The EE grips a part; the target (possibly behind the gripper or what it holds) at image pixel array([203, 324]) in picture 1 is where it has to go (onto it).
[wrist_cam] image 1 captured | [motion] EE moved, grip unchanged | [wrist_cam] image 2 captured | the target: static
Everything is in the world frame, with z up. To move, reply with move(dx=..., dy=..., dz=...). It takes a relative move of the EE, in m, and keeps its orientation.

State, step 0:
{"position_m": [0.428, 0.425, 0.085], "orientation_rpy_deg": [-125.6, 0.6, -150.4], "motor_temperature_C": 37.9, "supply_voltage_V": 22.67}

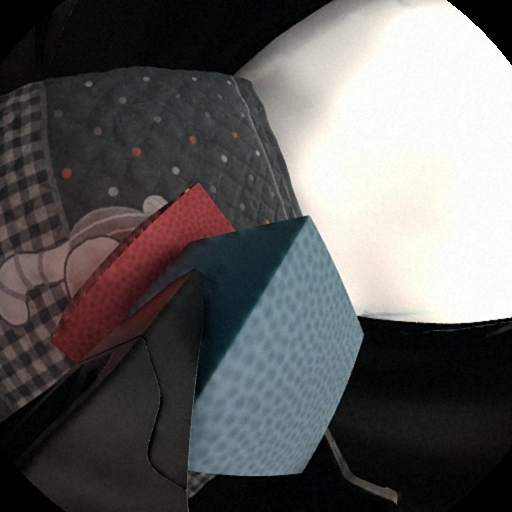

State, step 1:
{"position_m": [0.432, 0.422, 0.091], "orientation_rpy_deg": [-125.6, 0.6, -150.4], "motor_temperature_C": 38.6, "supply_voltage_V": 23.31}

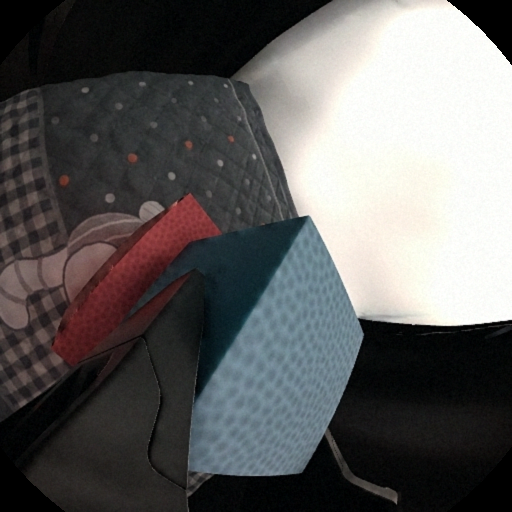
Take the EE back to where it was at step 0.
move(dx=-0.004, dy=0.003, dz=-0.006)
